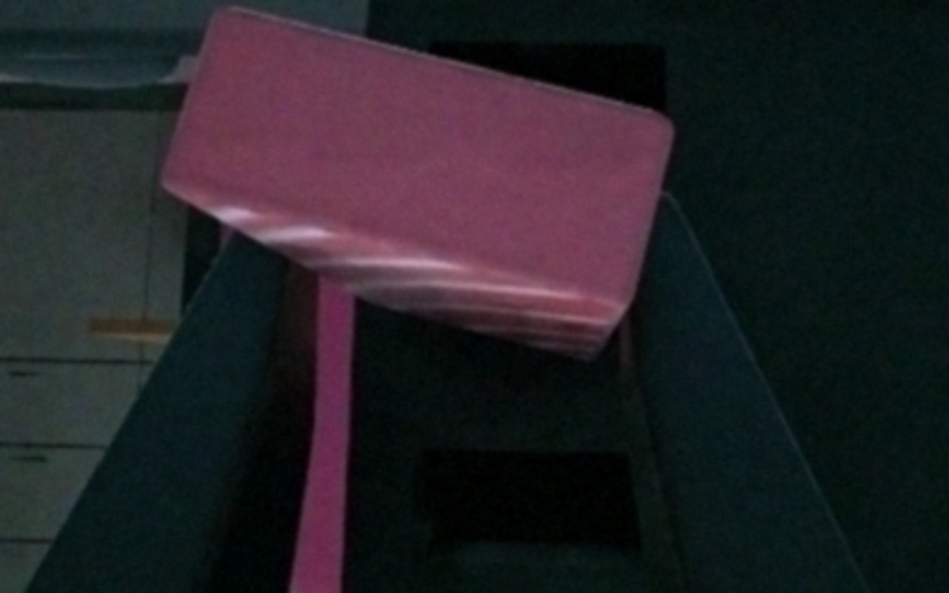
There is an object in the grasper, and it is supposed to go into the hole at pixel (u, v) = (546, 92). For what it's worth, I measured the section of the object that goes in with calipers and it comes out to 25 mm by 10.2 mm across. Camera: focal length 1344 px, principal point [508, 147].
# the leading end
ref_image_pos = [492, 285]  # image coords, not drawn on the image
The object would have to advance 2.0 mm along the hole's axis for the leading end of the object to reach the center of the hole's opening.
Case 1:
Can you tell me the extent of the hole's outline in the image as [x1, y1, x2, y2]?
[425, 41, 666, 145]
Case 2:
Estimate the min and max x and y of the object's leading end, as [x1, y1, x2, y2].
[365, 209, 619, 363]
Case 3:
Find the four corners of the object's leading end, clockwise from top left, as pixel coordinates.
[391, 209], [619, 268], [596, 363], [365, 302]
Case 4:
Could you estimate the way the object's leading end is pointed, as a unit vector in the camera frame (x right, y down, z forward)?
[0.04, 0.19, 0.98]
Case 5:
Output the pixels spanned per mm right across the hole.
9.1
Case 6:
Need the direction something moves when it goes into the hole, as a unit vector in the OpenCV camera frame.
[0.04, 0.19, 0.98]
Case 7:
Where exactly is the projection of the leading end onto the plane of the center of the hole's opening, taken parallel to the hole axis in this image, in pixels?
[493, 287]
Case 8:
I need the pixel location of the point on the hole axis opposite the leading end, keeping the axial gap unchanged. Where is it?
[545, 88]
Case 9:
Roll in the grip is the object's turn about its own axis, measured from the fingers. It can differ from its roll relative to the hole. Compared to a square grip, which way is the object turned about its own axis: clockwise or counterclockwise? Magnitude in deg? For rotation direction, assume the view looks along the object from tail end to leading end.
15.7° clockwise
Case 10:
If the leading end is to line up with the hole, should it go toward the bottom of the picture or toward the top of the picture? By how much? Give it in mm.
21.2 mm up
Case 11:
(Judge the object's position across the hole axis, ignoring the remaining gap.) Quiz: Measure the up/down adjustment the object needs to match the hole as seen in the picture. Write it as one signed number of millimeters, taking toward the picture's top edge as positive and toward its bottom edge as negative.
+21.2 mm
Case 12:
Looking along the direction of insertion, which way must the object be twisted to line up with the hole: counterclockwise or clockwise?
counterclockwise
